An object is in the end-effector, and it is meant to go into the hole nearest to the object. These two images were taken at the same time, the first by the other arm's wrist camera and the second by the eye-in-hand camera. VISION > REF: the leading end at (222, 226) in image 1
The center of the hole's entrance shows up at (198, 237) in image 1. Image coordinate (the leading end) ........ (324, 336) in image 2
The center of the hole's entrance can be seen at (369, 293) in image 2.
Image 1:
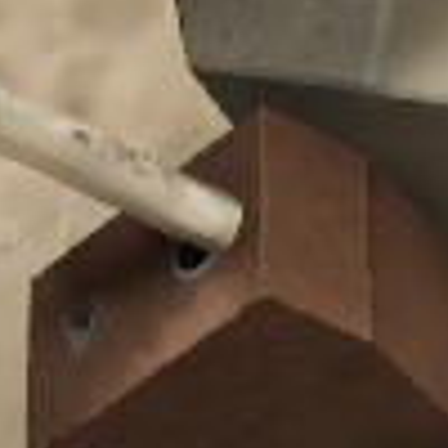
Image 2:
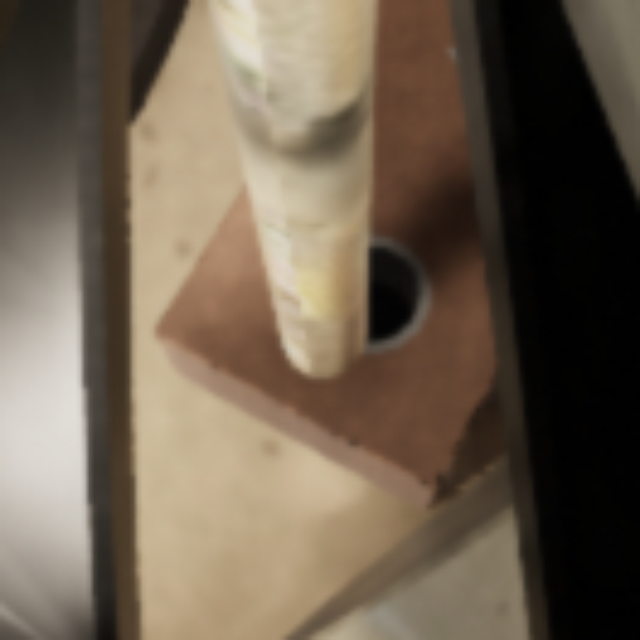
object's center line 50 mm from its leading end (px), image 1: (49, 141)
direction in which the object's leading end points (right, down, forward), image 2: [-0.02, 0.41, 0.91]
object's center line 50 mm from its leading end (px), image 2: (317, 247)

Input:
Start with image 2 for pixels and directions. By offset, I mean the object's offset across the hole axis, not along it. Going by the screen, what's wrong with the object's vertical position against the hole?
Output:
It's low

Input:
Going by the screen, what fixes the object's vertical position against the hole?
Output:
Bring it higher
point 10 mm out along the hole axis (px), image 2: (369, 276)
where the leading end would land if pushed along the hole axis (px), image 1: (226, 227)
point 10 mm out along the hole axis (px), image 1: (164, 222)
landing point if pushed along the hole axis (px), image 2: (324, 337)
